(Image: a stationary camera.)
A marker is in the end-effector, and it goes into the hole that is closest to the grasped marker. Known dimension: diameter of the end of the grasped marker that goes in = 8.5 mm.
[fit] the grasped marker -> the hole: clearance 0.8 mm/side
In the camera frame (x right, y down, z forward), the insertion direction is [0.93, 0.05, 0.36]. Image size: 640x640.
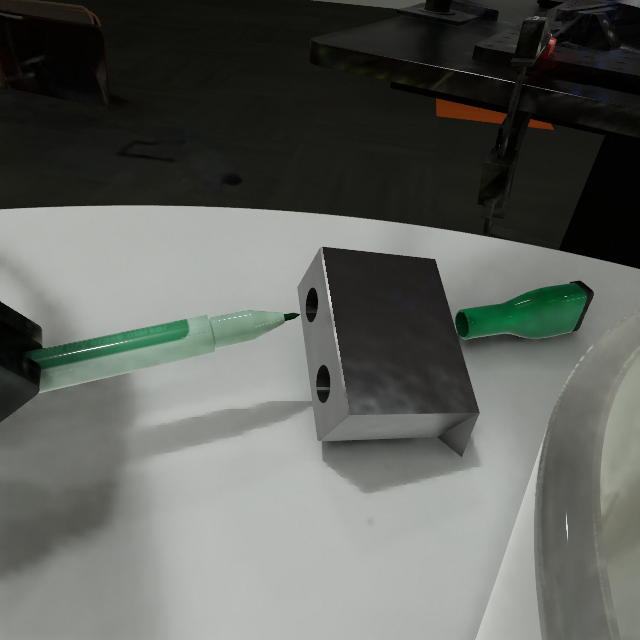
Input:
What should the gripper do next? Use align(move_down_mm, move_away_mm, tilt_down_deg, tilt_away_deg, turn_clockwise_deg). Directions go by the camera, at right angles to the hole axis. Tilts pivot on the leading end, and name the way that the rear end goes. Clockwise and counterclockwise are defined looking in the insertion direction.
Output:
align(-2.8, 3.8, -15, -4, 0)
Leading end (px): [300, 314]
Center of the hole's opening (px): [311, 304]
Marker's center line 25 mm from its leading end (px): [210, 333]
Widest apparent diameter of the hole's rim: 35 px
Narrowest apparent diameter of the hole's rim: 12 px
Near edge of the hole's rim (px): [317, 305]
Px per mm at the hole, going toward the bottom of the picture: 3.5
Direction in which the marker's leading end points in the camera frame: [0.93, -0.21, 0.29]
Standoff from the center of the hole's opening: 4 mm
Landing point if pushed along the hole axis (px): [315, 315]
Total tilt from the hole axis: 16°
